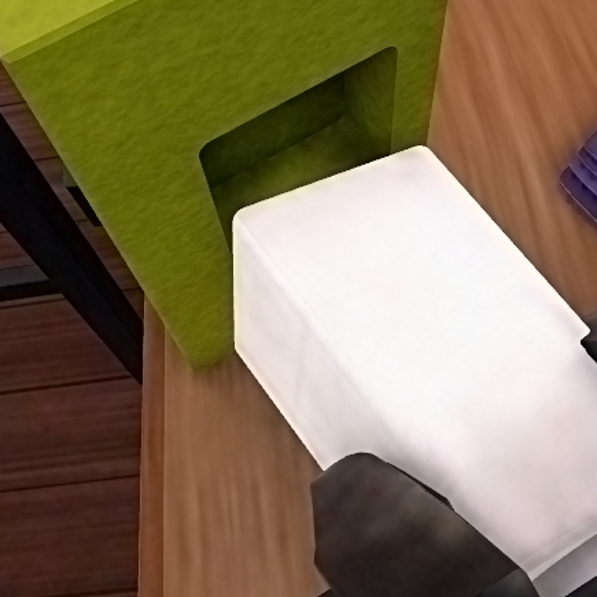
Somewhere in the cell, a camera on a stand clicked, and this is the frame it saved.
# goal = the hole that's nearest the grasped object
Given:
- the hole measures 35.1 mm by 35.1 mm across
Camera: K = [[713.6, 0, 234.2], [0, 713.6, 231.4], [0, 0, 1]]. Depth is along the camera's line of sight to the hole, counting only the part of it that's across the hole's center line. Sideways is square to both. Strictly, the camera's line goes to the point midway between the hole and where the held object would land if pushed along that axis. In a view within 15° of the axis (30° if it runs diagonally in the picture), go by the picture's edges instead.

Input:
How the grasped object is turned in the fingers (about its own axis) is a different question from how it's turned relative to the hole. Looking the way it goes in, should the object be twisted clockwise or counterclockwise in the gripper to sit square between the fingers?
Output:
It should be twisted counterclockwise in the gripper.
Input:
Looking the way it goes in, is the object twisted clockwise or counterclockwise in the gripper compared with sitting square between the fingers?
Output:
It's twisted clockwise in the gripper.
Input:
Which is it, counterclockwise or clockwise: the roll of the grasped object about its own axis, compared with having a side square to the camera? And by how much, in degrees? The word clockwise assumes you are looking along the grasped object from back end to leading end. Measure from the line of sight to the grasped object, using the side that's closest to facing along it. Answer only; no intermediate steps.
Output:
29.0 deg clockwise
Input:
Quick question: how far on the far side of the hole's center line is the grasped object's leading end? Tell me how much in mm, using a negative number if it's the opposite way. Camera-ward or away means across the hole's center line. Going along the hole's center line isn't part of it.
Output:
2.0
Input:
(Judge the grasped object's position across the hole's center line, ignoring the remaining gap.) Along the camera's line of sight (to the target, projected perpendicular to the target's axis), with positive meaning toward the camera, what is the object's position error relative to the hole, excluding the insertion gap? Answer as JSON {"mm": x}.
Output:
{"mm": -2.0}
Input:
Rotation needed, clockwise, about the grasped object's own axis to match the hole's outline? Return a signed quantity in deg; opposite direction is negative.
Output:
-13.8
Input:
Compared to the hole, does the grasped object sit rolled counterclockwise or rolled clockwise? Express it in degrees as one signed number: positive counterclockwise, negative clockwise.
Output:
-13.8
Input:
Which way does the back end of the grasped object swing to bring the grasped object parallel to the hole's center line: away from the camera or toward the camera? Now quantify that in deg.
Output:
8.9 deg away
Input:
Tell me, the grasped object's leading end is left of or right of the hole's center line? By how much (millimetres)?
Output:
6.5 mm left
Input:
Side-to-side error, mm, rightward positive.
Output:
-6.5 mm
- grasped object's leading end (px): [322, 248]
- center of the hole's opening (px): [306, 161]
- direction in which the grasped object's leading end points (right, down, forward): [-0.45, -0.64, 0.62]
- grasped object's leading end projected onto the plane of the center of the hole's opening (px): [279, 188]
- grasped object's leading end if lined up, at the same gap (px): [351, 221]
